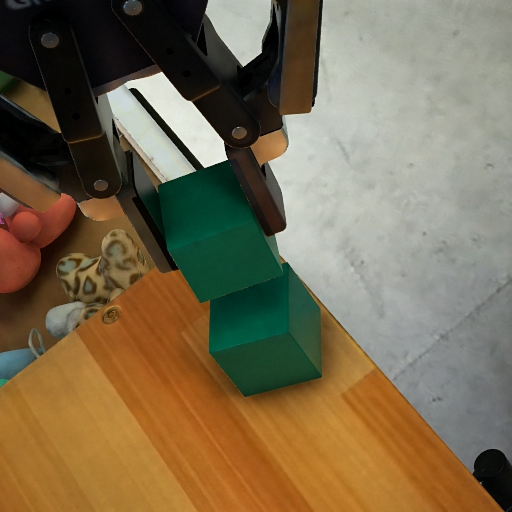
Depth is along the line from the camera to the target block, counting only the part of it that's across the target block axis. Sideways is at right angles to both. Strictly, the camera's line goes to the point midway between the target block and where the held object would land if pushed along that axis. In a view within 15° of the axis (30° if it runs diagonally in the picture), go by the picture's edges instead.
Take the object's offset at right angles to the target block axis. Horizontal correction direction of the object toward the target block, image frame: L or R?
L

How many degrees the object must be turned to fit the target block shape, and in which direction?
9° clockwise

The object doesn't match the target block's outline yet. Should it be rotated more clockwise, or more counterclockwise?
It should be rotated more clockwise.

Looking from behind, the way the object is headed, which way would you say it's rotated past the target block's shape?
Counterclockwise.

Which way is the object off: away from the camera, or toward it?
away

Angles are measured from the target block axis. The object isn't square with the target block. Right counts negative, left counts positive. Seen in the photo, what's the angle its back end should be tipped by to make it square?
5°

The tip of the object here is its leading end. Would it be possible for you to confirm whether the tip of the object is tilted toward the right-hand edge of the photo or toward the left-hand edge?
It is tilted toward the left-hand edge.

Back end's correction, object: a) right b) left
b
